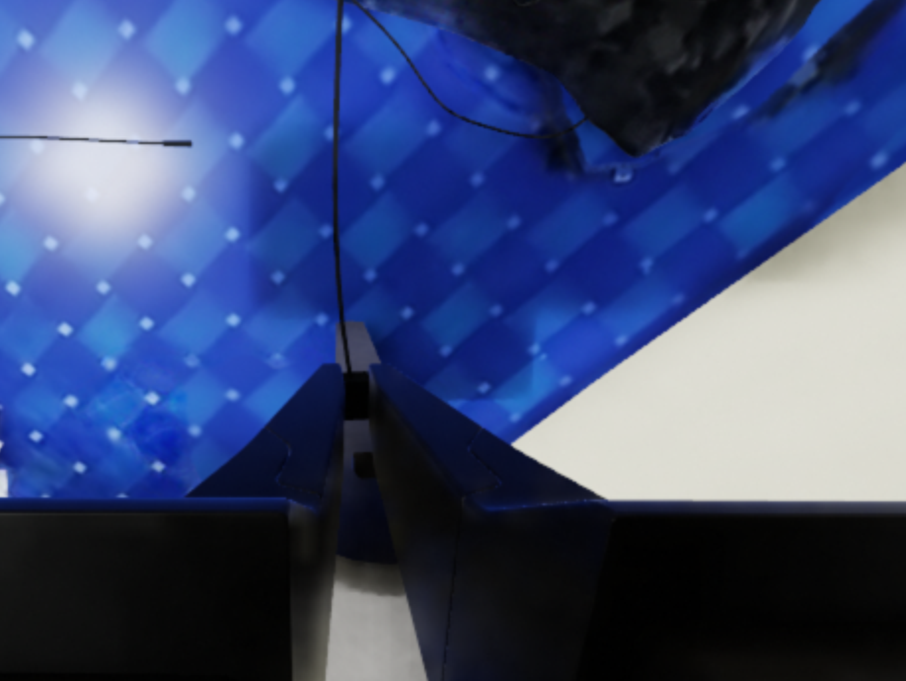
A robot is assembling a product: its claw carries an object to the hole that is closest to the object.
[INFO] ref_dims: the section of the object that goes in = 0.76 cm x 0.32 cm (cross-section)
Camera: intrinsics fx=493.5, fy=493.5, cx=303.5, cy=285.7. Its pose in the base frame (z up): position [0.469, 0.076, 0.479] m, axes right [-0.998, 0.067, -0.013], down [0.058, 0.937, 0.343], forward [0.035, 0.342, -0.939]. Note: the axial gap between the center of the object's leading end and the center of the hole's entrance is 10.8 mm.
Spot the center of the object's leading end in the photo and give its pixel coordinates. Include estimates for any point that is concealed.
(353, 416)

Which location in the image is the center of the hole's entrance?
(379, 464)

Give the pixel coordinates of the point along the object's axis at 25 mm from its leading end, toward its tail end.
(357, 319)

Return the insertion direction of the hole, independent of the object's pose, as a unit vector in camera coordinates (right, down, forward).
[0.07, 0.94, 0.34]

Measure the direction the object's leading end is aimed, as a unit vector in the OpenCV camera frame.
[0.02, 0.88, 0.48]

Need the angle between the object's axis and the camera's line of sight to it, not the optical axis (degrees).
47°

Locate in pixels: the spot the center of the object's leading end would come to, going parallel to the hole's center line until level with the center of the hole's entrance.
(355, 456)

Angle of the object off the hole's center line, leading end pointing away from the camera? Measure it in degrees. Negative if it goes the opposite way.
8

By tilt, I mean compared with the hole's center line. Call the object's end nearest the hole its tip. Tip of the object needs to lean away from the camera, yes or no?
No

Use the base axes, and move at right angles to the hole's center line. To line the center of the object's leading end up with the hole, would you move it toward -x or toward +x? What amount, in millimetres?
-x, 5 mm

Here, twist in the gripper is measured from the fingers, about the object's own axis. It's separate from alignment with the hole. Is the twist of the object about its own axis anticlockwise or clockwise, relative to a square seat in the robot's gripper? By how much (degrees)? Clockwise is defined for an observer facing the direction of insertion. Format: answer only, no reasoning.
anticlockwise, 3°

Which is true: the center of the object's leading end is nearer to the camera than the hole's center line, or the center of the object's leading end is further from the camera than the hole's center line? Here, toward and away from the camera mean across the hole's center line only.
further

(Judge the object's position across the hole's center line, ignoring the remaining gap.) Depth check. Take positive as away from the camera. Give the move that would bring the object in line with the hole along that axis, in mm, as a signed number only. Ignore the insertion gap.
-2

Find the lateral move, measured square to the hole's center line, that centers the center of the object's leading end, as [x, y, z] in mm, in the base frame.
[-5.1, 0.0, 2.9]

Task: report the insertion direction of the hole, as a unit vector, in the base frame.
[0.00, 1.00, 0.00]

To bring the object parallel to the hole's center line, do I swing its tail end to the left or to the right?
left

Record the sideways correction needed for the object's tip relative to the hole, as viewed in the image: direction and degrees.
Right, 4°

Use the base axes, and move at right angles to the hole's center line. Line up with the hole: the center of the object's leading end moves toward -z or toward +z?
+z

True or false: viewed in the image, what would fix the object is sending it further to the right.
True

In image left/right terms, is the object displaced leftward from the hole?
Yes

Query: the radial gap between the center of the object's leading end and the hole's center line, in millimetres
6 mm
